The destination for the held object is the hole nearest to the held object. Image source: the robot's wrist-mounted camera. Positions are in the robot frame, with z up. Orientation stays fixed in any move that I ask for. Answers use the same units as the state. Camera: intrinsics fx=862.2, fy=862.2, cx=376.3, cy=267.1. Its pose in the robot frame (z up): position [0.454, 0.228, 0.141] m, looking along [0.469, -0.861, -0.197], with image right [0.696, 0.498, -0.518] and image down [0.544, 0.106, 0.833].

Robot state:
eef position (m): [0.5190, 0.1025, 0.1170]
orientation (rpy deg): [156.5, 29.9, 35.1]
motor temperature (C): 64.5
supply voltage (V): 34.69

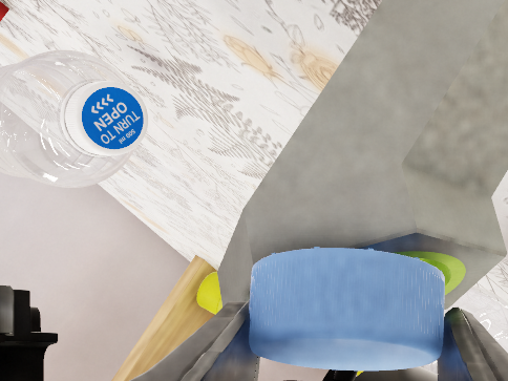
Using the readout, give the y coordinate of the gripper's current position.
0.1025
